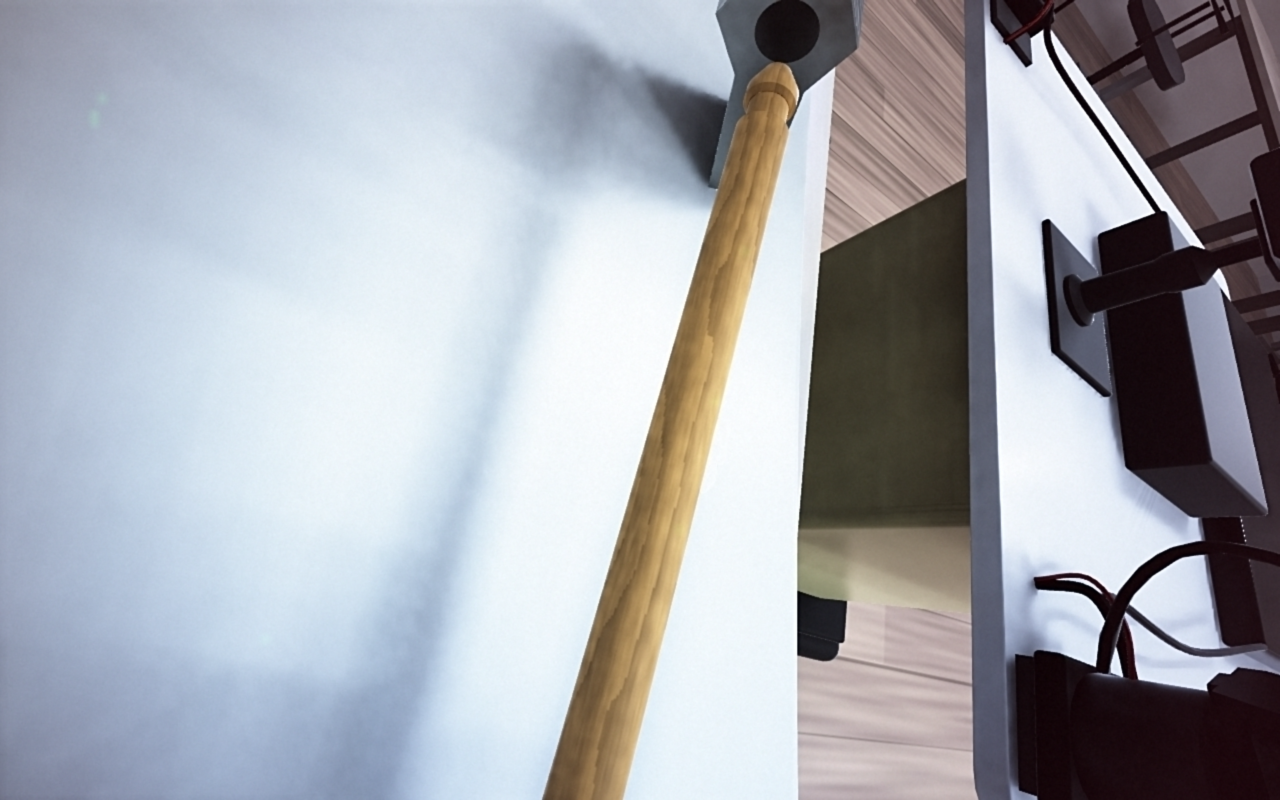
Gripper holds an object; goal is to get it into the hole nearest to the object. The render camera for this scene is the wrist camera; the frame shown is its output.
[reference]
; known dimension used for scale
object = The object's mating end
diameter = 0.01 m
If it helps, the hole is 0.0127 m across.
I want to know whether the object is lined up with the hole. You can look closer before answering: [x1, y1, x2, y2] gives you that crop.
[660, 0, 880, 220]
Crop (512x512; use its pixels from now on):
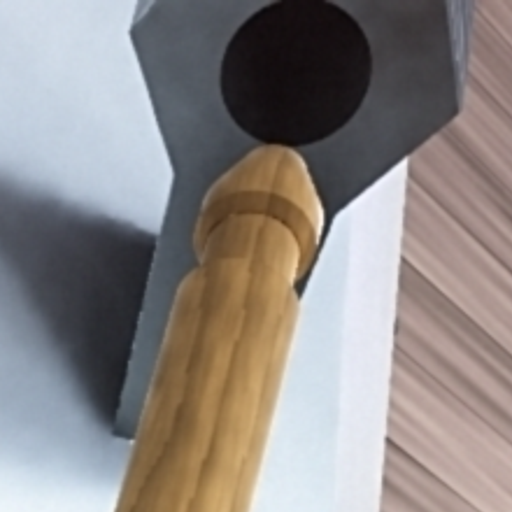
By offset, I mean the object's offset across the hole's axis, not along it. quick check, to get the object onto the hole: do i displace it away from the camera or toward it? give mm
toward the camera, 1 mm
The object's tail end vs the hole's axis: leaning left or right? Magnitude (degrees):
3.1° left
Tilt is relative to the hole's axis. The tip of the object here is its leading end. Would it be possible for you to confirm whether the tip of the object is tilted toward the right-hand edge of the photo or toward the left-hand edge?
It is tilted toward the right-hand edge.
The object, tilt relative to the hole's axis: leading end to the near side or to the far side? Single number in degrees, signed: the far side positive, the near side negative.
-4.5
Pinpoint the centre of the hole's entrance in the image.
(294, 75)
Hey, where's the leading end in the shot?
(273, 174)
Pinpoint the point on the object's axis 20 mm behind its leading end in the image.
(222, 362)
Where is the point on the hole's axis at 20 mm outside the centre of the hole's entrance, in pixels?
(263, 237)
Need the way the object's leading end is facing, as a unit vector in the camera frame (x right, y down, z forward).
[0.27, -0.91, 0.30]
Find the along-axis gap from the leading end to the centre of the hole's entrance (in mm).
11
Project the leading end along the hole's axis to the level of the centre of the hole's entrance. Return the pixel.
(289, 88)
